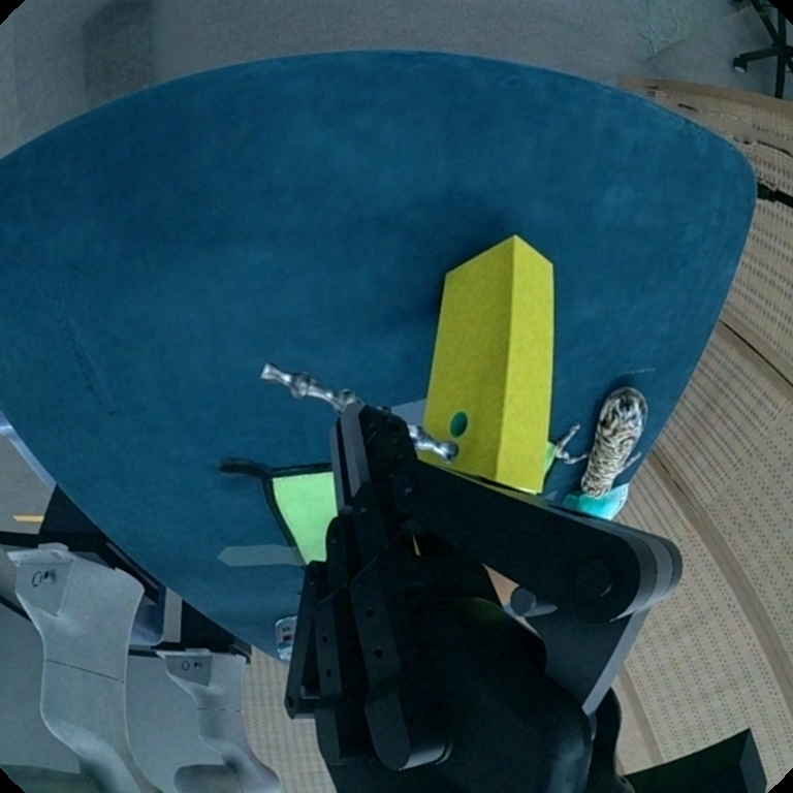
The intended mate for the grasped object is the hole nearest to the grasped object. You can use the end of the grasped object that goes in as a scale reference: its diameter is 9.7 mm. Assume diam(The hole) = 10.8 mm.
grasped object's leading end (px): (451, 452)
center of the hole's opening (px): (458, 424)
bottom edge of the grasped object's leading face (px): (447, 463)
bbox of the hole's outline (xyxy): [451, 413, 466, 436]
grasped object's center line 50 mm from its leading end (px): (346, 408)
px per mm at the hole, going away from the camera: 1.4
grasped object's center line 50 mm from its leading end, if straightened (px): (345, 423)
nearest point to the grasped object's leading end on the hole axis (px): (446, 420)
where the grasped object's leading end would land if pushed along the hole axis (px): (464, 456)

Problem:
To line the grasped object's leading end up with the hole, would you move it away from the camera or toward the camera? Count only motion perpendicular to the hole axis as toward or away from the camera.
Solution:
away

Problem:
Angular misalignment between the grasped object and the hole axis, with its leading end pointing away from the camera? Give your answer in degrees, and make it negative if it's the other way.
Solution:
-5

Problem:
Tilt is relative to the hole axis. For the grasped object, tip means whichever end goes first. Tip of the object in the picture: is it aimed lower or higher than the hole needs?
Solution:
lower

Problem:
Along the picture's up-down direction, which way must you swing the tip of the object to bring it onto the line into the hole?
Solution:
Upward
